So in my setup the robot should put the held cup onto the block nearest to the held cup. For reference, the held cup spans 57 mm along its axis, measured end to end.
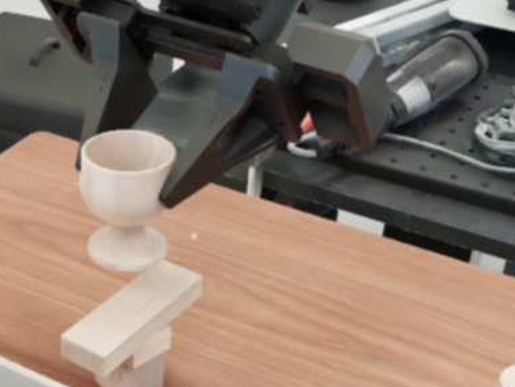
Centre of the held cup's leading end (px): (127, 250)
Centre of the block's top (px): (134, 304)
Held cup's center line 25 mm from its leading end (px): (128, 208)
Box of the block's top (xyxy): [59, 257, 203, 357]
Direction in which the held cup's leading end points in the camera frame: [-0.01, 0.78, 0.62]
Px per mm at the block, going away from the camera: 1.1
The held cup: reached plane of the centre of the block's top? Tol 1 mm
No
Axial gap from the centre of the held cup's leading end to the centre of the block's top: 31.7 mm
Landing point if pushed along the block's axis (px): (126, 298)
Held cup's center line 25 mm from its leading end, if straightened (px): (127, 208)
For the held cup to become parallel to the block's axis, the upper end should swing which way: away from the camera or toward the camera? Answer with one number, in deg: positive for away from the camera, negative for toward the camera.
-1
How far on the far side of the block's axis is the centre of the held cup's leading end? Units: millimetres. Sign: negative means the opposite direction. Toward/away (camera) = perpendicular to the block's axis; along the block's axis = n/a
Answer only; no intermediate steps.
4.7
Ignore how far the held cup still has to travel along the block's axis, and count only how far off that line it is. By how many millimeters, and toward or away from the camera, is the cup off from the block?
4.7 mm away from the camera.
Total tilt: 1°
